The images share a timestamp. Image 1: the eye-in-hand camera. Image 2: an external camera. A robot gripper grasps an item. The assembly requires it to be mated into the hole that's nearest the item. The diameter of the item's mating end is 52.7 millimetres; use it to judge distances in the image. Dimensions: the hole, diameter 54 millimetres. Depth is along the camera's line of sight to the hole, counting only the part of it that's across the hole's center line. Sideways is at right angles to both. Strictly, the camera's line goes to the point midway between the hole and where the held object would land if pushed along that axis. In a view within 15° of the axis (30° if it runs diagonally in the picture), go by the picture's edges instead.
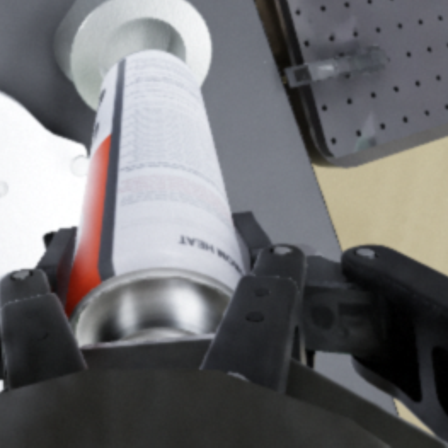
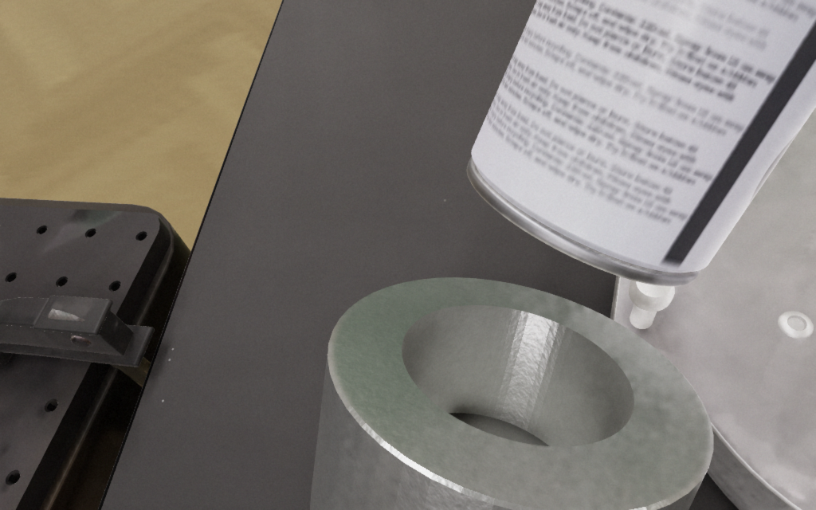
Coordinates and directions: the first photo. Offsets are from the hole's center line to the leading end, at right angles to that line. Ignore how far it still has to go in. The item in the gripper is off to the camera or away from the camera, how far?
Away from the camera, 1 mm.
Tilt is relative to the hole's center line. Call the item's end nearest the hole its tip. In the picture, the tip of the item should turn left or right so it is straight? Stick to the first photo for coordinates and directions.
left
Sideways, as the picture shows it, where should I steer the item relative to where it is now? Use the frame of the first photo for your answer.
Further right
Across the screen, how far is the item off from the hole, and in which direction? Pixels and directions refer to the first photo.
5 mm to the left
